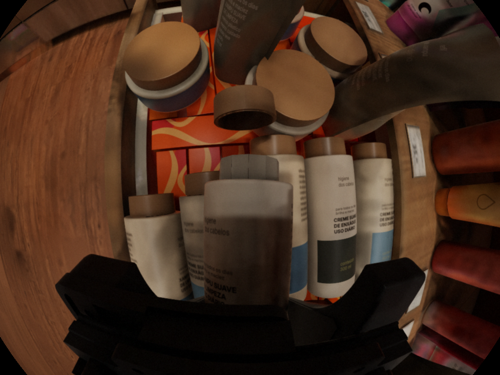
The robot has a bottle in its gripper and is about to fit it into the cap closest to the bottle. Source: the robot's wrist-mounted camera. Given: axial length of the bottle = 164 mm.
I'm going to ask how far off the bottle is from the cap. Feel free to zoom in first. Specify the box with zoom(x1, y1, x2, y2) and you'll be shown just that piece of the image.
zoom(110, 10, 390, 290)
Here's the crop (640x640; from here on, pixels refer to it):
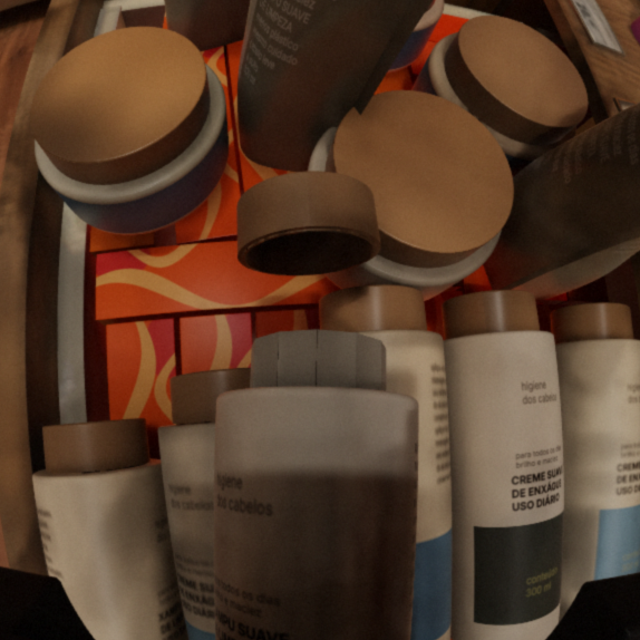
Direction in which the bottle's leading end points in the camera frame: [0.02, -1.00, 0.10]
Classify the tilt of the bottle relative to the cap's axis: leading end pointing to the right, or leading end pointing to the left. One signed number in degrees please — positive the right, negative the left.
6
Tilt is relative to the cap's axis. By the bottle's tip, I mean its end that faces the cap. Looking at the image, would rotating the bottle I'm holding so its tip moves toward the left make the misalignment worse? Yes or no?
No
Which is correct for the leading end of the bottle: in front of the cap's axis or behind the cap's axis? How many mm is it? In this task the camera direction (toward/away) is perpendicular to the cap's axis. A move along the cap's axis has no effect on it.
5.9 mm in front
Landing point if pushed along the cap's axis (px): x=311, y=249
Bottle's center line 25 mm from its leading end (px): x=316, y=432
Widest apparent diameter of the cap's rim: 128 px
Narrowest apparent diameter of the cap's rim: 42 px
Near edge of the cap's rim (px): x=307, y=231
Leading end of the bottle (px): x=318, y=346
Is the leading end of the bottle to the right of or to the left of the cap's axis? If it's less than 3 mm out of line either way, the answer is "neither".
neither
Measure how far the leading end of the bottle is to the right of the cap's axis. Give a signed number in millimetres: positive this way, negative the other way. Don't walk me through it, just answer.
0.6
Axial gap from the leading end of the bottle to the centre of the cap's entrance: 30.5 mm
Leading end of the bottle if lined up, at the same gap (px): x=316, y=349
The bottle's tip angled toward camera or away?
away
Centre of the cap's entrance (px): x=309, y=256
